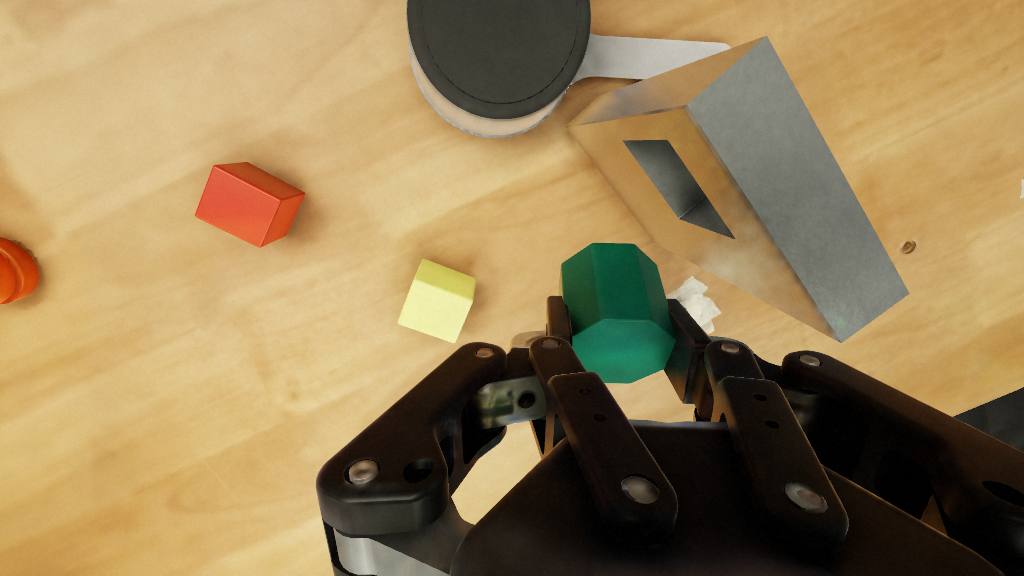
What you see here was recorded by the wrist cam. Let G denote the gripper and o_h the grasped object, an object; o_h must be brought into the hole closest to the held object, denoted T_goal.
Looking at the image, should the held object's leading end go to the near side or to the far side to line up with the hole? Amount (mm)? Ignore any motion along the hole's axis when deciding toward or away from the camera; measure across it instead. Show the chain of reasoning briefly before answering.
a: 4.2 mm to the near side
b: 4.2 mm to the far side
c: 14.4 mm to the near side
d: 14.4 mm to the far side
Leading end at (655, 289), hole at (674, 185)
Gap along the axis ≈ 29.4 mm
Pushed straight in, it lands at (723, 234)
Its miss has a component of 3.5 px to the near side
Scale that way ≈ 0.83 px/mm
Offset = 3.5 / 0.83 = 4.2 mm
So: b
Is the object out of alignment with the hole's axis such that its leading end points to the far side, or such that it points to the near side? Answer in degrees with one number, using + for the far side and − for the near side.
-24
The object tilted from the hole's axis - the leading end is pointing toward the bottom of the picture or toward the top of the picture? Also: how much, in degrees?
Down, 8 degrees
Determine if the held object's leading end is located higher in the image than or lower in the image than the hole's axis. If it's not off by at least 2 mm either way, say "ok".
Lower
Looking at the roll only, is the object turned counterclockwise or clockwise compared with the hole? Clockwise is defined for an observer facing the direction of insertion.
Clockwise
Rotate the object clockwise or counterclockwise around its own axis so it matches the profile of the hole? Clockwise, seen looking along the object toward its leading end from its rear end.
Counterclockwise
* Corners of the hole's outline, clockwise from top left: (622, 140), (667, 139), (736, 239), (678, 219)
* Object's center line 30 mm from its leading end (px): (588, 326)
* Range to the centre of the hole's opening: 17.2 cm
